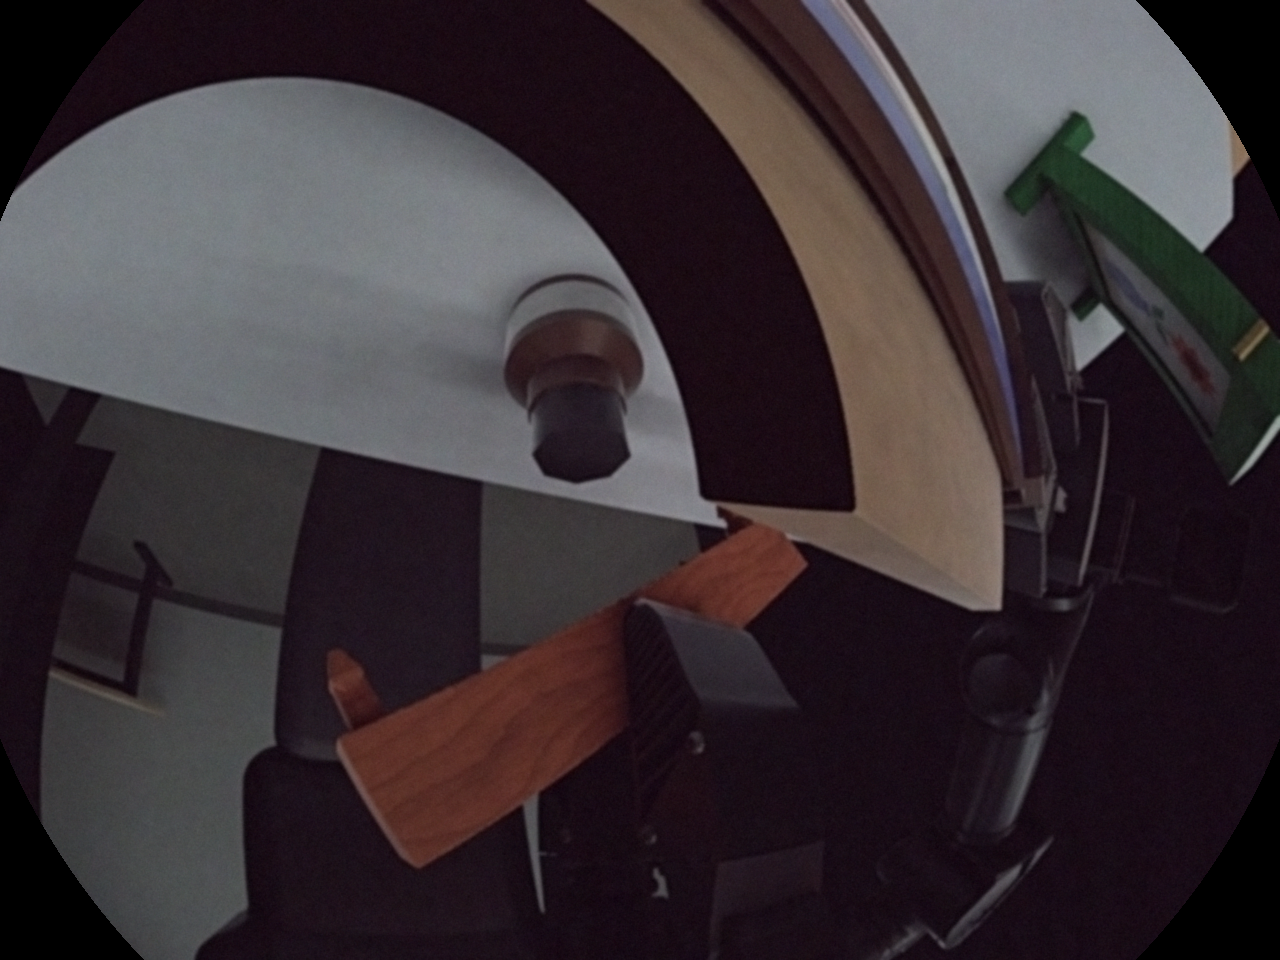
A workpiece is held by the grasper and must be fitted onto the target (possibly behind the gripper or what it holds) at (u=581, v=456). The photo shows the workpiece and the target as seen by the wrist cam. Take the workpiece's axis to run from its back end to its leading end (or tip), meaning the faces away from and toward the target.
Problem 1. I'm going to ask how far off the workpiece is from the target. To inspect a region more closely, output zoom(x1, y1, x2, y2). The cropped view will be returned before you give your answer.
zoom(220, 250, 860, 890)
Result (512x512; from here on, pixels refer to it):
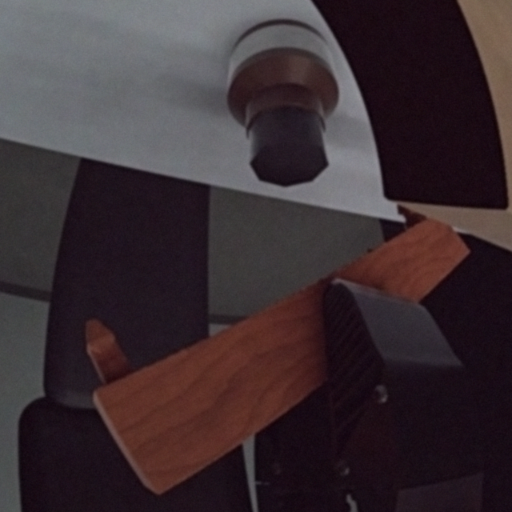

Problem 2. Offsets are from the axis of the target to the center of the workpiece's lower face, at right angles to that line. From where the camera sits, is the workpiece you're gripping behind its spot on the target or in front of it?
In front

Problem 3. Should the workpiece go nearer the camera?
No

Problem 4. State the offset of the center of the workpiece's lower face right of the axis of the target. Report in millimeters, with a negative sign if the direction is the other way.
-0.5

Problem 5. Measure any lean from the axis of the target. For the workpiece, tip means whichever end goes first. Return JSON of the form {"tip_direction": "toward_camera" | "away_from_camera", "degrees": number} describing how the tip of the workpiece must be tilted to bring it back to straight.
{"tip_direction": "away_from_camera", "degrees": 12}
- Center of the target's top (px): (289, 165)
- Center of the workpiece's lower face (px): (295, 242)
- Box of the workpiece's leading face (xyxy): [85, 194, 404, 326]
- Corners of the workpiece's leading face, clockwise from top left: (85, 320), (404, 194), (397, 200), (85, 326)
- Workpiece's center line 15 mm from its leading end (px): (319, 279)
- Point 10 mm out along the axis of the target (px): (291, 186)
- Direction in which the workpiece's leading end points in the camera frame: [-0.56, -0.79, 0.27]
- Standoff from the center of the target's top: 35.5 mm
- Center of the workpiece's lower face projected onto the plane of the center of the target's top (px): (287, 159)
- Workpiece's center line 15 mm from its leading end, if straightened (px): (300, 283)
